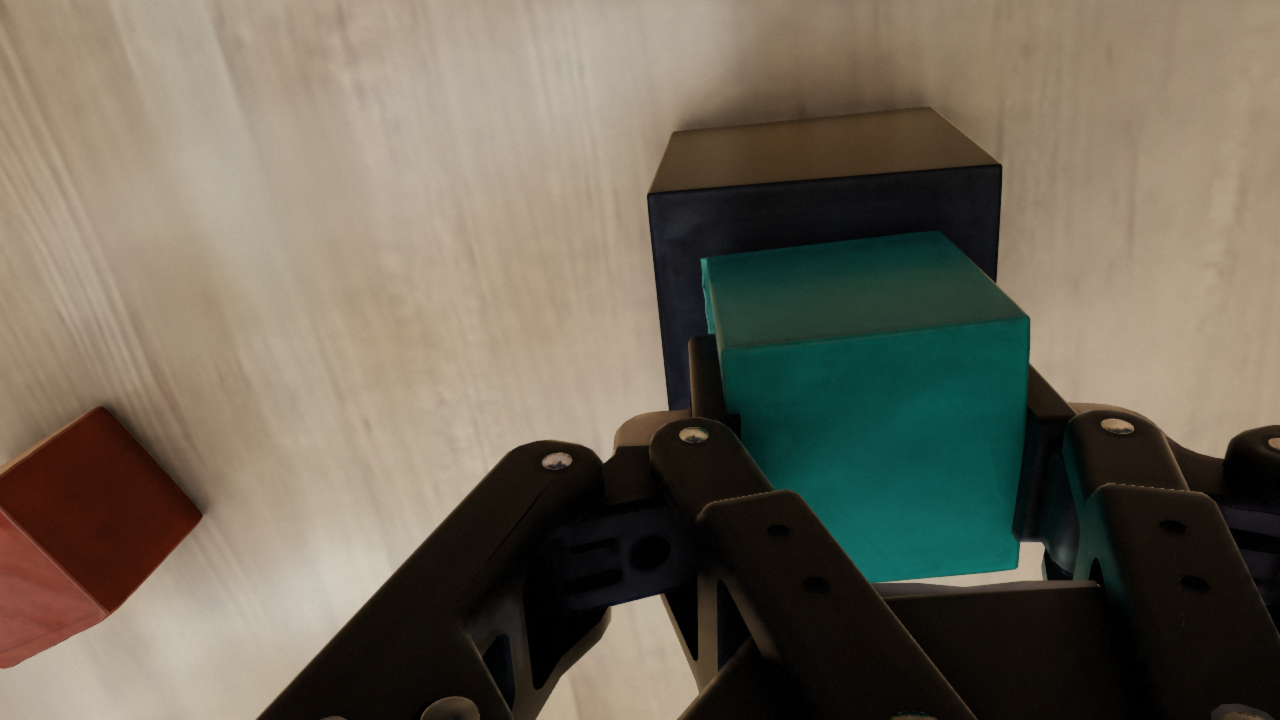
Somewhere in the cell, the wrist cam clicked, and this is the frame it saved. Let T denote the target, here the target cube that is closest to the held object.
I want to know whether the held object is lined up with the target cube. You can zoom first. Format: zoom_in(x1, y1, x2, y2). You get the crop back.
zoom_in(390, 0, 1110, 720)
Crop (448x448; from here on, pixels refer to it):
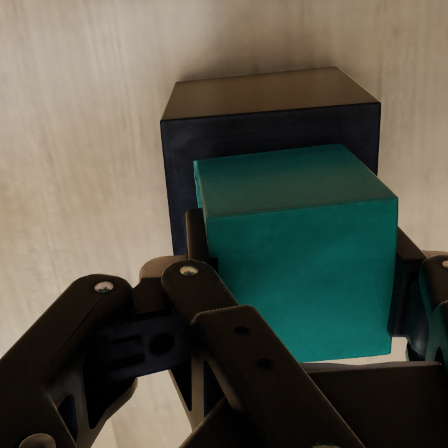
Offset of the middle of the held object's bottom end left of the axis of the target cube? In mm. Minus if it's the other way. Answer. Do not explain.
0.6
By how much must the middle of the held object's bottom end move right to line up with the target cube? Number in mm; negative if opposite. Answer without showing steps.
0.6
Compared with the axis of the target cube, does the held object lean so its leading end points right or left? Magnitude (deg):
left, 5 degrees
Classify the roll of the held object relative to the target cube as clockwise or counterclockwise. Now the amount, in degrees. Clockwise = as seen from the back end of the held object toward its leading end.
counterclockwise, 1 degree
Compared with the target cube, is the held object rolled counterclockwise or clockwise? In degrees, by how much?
counterclockwise, 1 degree
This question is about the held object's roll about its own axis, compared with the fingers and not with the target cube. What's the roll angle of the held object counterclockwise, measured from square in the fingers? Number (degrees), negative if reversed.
5
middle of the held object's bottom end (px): [269, 218]
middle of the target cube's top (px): [270, 212]
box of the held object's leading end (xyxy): [191, 141, 342, 286]
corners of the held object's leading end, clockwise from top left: [191, 159], [342, 141], [341, 271], [205, 286]
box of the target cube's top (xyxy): [158, 101, 383, 302]
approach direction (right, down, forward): [0.10, -0.42, 0.90]
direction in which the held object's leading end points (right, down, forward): [0.02, -0.41, 0.91]
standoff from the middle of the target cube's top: 3.5 mm
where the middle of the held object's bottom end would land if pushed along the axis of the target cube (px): [268, 213]
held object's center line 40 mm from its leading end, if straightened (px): [282, 283]
